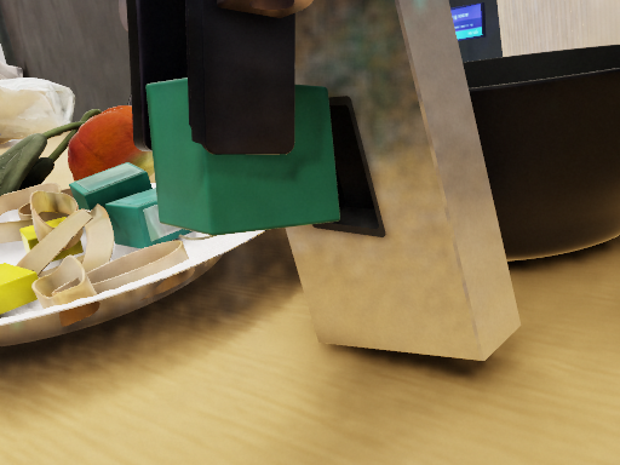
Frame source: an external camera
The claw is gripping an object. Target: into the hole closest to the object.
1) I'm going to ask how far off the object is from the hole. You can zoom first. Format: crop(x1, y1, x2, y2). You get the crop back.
crop(180, 40, 500, 360)
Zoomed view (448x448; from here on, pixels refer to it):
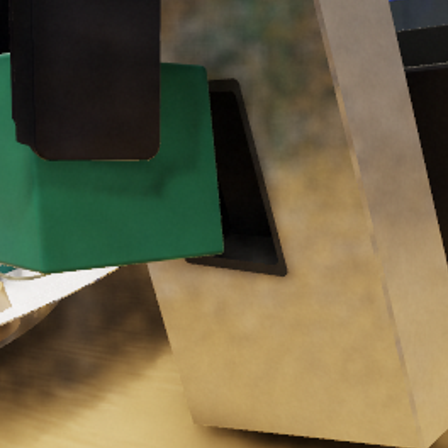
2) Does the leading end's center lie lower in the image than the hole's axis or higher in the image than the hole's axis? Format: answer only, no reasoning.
Higher
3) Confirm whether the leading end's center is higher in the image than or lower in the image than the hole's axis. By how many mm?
Higher, 5.3 mm
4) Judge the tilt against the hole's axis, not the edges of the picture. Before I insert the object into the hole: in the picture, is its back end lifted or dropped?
Lifted
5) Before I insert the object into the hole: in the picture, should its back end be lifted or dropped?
Dropped
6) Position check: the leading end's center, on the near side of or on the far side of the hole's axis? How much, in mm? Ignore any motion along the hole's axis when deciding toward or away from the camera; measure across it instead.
Near side, 3.5 mm
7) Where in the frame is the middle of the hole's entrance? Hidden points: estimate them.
(209, 178)
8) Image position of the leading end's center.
(173, 158)
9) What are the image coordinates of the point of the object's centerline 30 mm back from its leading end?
(22, 155)
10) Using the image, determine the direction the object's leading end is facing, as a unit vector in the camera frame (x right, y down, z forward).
[0.74, -0.08, 0.67]
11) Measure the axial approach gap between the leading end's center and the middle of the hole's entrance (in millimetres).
10.7 mm
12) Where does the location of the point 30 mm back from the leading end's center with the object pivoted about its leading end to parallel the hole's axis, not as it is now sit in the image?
(34, 202)
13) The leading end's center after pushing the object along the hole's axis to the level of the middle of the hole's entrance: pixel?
(213, 146)
